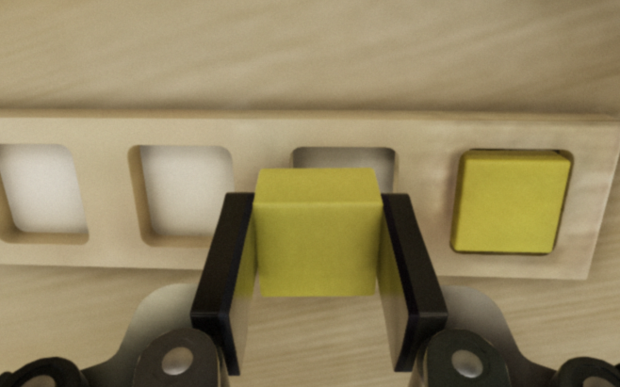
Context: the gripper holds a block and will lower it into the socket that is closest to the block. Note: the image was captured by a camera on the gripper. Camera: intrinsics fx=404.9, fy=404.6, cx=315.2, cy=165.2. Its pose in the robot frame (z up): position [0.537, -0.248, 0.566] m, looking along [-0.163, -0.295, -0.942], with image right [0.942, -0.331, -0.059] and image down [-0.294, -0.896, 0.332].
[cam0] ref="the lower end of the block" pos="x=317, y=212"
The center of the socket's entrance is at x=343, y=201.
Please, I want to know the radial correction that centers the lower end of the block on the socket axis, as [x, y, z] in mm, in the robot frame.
[6.3, -4.9, 0.0]
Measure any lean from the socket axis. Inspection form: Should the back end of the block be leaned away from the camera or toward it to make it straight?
The back end should be leaned 10° toward the camera.
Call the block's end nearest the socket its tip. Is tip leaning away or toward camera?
toward
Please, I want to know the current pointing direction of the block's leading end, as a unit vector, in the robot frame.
[0.00, 0.18, -0.98]
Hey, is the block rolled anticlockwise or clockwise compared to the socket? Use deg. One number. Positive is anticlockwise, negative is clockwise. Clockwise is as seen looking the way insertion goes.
-1
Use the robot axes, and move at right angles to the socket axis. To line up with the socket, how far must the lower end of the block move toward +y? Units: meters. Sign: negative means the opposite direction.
-0.0049
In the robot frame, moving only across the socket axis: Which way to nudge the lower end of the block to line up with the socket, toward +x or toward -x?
+x
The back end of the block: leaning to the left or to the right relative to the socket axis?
Right
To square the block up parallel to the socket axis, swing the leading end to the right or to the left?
Right
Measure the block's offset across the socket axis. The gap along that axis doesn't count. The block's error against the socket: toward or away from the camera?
Toward
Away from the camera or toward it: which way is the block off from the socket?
toward
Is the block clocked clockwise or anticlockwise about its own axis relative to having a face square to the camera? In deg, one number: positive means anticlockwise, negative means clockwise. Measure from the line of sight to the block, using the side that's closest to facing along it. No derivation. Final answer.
-1
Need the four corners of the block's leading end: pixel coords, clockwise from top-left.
x=259, y=166, x=374, y=166, x=367, y=253, x=266, y=253
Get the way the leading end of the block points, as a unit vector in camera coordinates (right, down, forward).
[-0.01, -0.49, 0.87]
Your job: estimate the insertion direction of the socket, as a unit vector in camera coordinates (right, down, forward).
[0.06, -0.33, 0.94]
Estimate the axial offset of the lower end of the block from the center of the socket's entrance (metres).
0.0135 m
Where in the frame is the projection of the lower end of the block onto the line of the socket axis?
x=343, y=221
